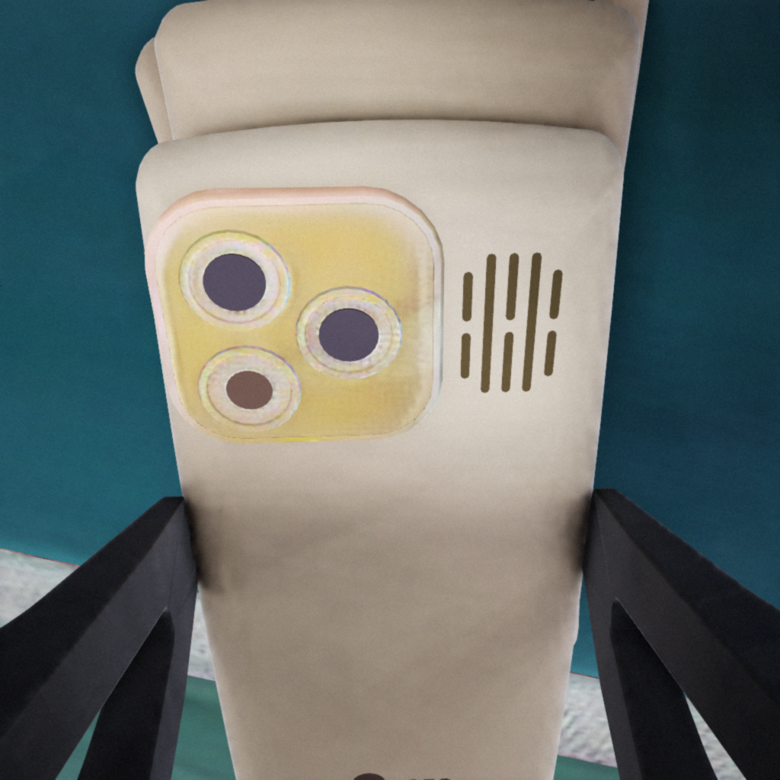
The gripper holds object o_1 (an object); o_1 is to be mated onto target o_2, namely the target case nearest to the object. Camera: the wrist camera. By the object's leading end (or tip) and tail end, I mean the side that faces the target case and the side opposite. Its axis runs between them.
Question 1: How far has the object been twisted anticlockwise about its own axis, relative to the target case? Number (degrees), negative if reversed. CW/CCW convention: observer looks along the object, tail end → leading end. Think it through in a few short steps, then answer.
Across its leading end, its midline runs from (202, 591) to (578, 579)
Matched to the target case, that would run from (203, 595) to (578, 575)
So it's rolled about 2° clockwise
So: -2
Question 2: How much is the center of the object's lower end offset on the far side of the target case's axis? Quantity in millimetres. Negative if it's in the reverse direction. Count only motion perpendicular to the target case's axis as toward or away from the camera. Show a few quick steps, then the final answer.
Leading end at (390, 585), target case at (401, 477)
Gap along the axis ≈ 14.3 mm
Pushed straight on, it lands at (402, 511)
Its miss has a component of 33.1 px further from the camera
Scale that way ≈ 4.18 px/mm
Offset = 33.1 / 4.18 = 7.9 mm
So: 7.9
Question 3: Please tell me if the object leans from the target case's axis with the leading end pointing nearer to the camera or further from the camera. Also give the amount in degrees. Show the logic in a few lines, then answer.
If it were straight, the object would be seen about 55° from end-on
It's seen about 46° from end-on
Its tail end leans 55 - 46 = 9° nearer to the camera, so its leading end points further from the camera
So: 9 deg further
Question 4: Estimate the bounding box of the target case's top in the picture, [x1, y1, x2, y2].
[154, 61, 604, 703]
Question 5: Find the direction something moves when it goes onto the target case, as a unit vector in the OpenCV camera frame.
[0.14, -0.66, 0.73]
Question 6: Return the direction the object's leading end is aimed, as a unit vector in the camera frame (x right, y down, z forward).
[-0.02, -0.55, 0.84]
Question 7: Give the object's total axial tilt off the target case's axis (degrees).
13
